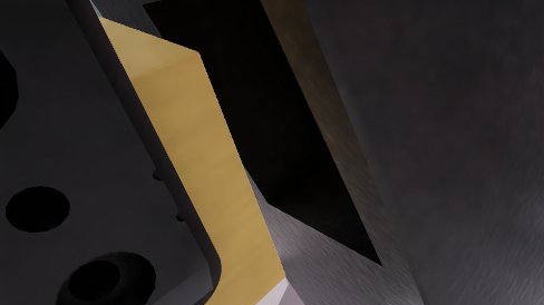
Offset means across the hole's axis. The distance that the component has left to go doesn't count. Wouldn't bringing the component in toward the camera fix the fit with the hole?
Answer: Yes
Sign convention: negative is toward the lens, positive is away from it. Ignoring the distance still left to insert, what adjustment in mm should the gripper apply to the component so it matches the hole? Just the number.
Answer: -6
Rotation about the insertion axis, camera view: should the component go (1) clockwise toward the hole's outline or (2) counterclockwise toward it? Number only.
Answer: 2
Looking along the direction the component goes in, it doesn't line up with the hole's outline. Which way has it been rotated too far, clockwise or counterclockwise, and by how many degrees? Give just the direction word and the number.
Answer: clockwise 17
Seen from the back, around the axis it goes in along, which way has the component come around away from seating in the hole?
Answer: Clockwise
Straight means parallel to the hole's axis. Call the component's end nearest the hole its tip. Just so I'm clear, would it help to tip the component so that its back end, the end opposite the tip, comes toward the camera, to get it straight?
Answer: No
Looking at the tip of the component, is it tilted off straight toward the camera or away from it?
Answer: Away
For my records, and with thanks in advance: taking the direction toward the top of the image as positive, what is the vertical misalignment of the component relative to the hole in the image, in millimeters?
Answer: +5 mm
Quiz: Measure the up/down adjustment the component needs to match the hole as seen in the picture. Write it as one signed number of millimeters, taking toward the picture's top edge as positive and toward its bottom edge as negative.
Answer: -5 mm
